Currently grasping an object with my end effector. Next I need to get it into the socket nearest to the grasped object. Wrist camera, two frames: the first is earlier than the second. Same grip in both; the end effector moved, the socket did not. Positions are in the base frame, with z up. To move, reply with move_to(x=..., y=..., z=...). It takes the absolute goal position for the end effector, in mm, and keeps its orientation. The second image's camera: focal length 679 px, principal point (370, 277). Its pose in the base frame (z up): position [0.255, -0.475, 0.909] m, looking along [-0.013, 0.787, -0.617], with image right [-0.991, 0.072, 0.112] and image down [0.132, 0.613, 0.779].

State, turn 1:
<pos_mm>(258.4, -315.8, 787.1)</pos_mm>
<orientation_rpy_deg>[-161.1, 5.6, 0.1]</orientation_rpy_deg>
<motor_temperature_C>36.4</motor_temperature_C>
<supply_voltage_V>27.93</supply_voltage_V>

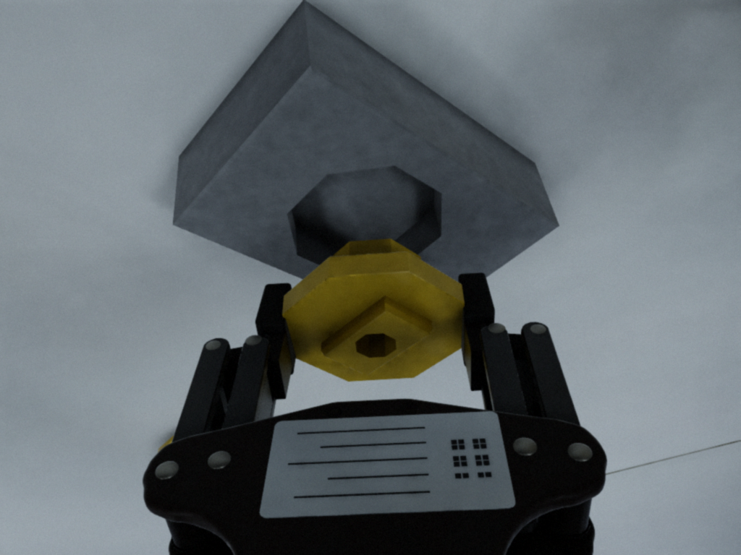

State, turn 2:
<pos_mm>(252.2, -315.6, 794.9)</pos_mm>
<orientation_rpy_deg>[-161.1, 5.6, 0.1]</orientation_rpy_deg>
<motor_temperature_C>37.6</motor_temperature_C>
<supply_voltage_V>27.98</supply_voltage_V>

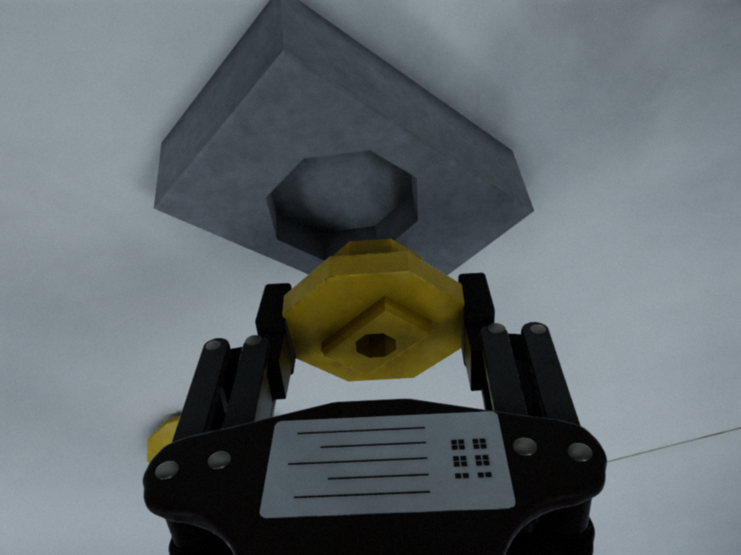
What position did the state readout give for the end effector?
(252.2, -315.6, 794.9)

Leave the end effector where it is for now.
move_to(x=252.2, y=-315.6, z=794.9)
